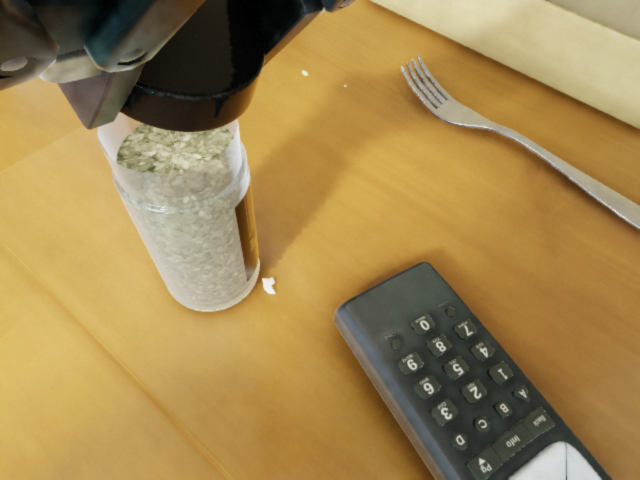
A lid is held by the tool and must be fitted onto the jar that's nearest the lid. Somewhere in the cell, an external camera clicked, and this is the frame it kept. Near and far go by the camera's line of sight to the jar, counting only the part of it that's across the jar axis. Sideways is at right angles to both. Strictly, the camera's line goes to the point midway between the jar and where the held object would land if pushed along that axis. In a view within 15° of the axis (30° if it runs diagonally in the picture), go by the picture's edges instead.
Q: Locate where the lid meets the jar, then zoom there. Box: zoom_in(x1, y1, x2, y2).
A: zoom_in(0, 0, 340, 340)
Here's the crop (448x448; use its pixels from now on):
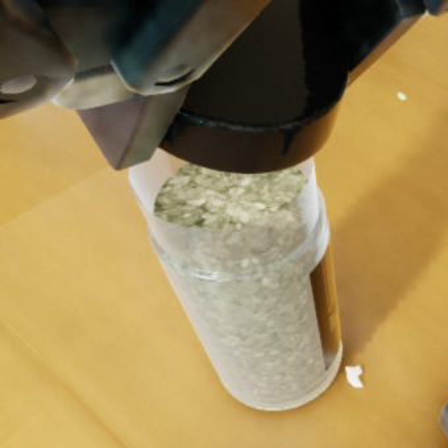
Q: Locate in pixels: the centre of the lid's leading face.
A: x=230, y=86
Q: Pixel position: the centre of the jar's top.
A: x=234, y=200
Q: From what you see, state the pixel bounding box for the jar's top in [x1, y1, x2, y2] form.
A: [154, 149, 313, 261]
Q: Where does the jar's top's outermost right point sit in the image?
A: x=311, y=185
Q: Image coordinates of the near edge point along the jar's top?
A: x=249, y=258
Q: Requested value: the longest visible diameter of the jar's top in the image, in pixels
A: 160 px
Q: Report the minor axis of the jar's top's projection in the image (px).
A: 109 px
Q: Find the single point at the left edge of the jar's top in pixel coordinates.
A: x=152, y=217
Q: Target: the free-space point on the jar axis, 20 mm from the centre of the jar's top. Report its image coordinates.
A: x=214, y=131
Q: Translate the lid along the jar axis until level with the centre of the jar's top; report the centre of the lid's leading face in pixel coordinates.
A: x=253, y=179
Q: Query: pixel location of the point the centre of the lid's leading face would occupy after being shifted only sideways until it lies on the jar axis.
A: x=207, y=108
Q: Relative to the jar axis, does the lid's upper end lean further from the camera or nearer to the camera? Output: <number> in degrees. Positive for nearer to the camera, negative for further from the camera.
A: 12
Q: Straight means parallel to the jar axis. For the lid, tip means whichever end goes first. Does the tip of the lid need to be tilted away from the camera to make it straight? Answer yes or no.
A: no
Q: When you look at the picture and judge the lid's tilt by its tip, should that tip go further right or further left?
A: The tip should go further right.
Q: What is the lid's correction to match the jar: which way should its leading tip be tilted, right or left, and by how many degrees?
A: Right, 14 degrees
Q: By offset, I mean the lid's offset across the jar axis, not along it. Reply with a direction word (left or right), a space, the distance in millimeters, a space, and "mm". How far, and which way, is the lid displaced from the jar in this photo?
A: right 5.5 mm
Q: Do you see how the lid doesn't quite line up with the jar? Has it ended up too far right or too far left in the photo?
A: It's ended up too far right.
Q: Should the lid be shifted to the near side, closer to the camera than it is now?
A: Yes
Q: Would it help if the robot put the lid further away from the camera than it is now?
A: No
